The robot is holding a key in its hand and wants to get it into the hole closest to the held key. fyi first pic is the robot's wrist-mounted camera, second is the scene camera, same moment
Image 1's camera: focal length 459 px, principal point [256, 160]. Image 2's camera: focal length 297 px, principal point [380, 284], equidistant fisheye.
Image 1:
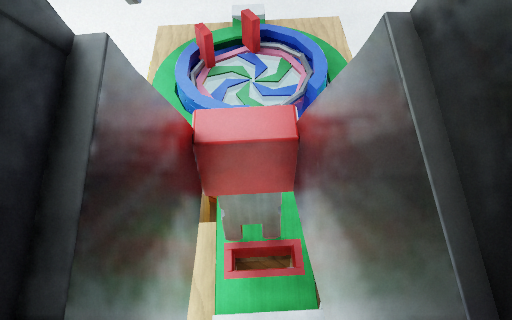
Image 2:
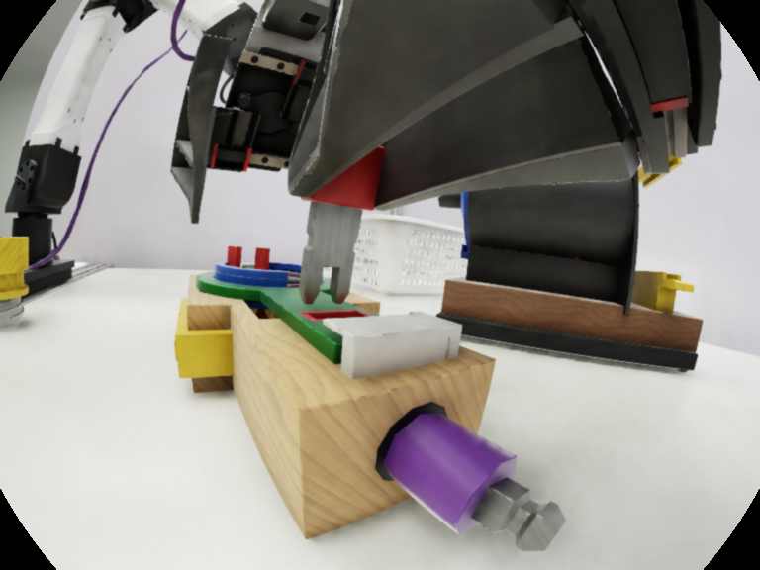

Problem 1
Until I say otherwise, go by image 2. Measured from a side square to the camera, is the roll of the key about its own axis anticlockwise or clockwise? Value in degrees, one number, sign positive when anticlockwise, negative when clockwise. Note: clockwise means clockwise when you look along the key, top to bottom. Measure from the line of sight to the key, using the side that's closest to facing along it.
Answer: +26
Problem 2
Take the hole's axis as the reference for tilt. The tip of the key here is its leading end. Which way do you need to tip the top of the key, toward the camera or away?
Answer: away
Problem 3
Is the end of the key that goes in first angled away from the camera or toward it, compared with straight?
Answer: away
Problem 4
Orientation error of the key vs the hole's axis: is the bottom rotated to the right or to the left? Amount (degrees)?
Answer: left, 3°
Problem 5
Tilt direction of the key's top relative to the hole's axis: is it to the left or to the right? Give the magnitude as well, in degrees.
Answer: right, 3°
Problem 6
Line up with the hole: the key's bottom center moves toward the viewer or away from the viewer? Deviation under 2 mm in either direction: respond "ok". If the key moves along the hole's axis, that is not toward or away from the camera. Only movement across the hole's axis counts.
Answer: toward
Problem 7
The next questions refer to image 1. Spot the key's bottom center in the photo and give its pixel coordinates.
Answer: [252, 236]
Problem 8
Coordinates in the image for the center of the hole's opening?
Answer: [263, 258]
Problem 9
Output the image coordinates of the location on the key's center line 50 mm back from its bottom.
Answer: [245, 128]
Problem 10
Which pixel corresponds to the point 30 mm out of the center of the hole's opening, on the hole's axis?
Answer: [260, 194]
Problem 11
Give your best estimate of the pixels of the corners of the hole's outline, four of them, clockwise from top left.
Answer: [233, 250], [292, 246], [294, 266], [233, 270]
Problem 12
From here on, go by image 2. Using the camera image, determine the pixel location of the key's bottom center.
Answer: [322, 303]
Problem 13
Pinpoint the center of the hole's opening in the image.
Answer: [338, 314]
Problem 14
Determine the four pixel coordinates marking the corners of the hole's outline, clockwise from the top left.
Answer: [308, 313], [356, 311], [367, 315], [316, 318]
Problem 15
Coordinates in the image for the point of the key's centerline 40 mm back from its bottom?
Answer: [342, 177]
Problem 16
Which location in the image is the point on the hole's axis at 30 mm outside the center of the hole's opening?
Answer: [346, 217]
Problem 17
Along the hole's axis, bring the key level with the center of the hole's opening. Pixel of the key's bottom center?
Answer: [322, 310]
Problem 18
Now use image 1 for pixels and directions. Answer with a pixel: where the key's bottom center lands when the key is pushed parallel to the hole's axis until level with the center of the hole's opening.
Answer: [253, 241]
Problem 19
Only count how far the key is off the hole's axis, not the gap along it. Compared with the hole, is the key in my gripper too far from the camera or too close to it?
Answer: It's too far from the camera.
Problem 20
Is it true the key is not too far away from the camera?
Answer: No
